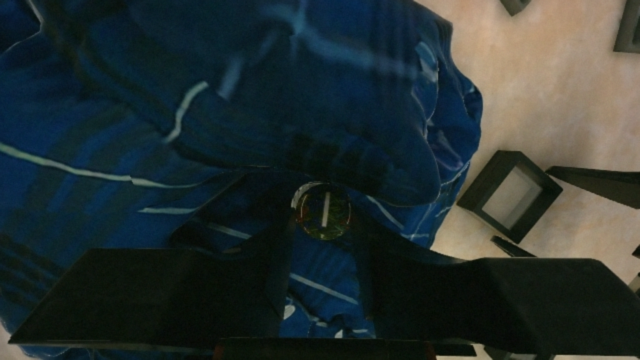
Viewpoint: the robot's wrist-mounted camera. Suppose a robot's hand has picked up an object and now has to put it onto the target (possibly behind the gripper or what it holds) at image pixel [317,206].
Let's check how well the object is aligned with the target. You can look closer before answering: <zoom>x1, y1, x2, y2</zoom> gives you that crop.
<zoom>250, 140, 380, 270</zoom>
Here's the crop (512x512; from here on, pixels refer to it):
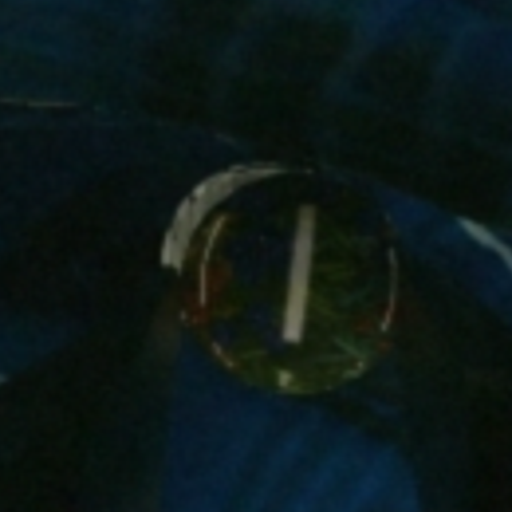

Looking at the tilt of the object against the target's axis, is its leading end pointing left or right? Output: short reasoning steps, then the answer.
Leading end at (295, 283)
10 mm back along its center line: (295, 303)
If it were straight, that would be at (303, 302)
The difference has a component of 7.1 px left
At about 5.65 px/mm, that's 7.1 / 5.65 = 1.3 mm
Its back end leans asin(1.3 / 10) = 7° that way, so its leading end points right
Final answer: right

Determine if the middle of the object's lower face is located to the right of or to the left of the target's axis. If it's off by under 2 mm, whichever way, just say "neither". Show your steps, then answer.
Leading end at (295, 283), target at (264, 262)
Gap along the axis ≈ 12.7 mm
Pushed straight on, it lands at (287, 261)
Its miss has a component of 22.1 px right
Scale that way ≈ 4.88 px/mm
Offset = 22.1 / 4.88 = 4.5 mm
Final answer: right

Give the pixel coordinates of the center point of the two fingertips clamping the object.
(295, 254)

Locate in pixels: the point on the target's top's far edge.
(294, 352)

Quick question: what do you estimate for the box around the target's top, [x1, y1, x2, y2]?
[162, 163, 363, 357]

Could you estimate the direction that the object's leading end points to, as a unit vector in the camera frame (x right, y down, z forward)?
[0.02, -0.20, 0.98]

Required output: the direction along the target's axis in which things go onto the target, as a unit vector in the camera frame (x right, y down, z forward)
[-0.11, -0.19, 0.98]
